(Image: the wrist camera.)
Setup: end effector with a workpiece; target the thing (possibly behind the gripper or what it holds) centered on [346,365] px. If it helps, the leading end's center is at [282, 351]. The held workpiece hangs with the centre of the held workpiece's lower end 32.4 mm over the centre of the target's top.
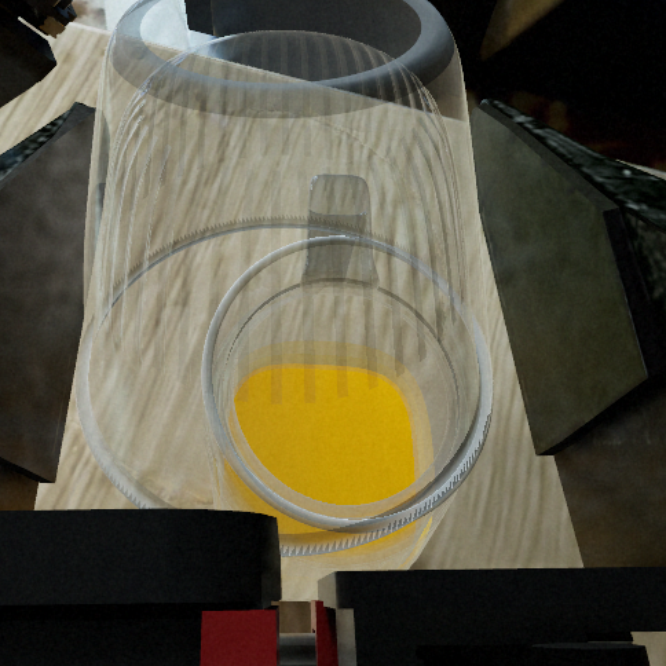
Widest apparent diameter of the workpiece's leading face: 417 px
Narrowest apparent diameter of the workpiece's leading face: 335 px
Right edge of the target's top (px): [495, 396]
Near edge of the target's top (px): [323, 529]
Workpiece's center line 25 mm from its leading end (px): [282, 263]
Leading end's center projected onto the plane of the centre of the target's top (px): [280, 393]
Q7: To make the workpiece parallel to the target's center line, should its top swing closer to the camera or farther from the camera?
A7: Closer
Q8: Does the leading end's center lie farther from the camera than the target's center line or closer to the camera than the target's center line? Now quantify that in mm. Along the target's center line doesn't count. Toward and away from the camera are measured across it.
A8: 10 mm closer
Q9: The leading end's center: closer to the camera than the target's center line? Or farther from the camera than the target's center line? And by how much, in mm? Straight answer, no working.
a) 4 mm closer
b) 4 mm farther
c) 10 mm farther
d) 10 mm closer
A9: d
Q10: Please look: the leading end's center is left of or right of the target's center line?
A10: Left
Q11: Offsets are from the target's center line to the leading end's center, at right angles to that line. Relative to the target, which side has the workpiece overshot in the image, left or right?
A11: Left
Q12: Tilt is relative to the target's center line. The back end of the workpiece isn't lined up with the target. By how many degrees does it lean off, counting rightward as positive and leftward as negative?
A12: -6°
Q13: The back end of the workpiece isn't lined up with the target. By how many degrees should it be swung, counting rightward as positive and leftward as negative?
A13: +6°
